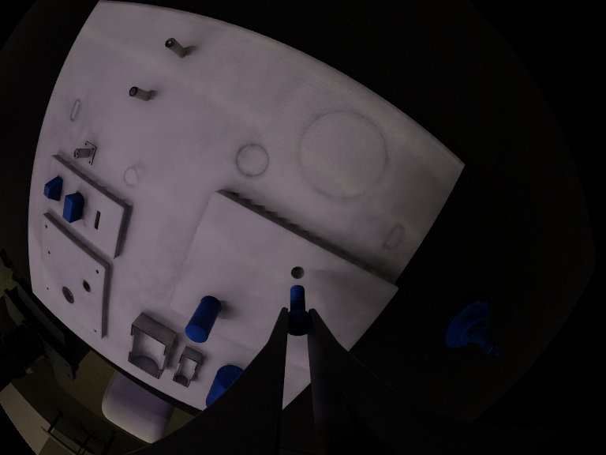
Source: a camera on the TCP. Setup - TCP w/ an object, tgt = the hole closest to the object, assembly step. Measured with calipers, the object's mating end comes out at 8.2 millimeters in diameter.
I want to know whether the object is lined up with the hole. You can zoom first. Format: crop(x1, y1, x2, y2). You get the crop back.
crop(250, 220, 360, 330)
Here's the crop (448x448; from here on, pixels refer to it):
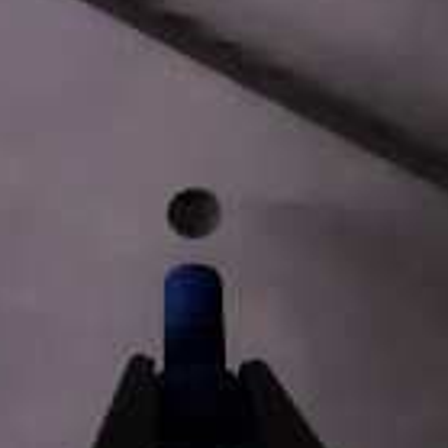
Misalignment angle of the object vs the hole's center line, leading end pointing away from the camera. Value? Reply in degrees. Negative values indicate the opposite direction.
-15
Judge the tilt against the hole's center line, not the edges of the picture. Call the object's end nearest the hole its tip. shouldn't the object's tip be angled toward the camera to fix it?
no
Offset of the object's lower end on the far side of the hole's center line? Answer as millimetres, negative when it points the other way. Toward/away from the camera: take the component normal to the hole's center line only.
-3
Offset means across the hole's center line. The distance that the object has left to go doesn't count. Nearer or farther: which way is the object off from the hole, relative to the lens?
Nearer
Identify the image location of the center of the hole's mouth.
[195, 214]
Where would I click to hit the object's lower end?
[193, 281]
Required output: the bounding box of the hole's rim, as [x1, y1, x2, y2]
[168, 189, 222, 238]
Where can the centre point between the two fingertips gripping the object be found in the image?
[190, 374]
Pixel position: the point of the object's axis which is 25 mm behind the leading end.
[194, 423]
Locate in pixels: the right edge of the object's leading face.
[222, 280]
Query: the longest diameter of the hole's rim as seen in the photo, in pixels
54 px
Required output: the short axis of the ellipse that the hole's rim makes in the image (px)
48 px
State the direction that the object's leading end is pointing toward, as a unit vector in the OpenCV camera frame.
[-0.02, -0.50, 0.86]
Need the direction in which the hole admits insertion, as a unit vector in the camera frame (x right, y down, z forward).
[-0.03, -0.27, 0.96]
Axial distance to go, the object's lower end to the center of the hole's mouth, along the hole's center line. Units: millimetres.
28 mm
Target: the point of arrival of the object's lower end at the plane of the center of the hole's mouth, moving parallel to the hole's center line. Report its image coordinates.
[190, 196]
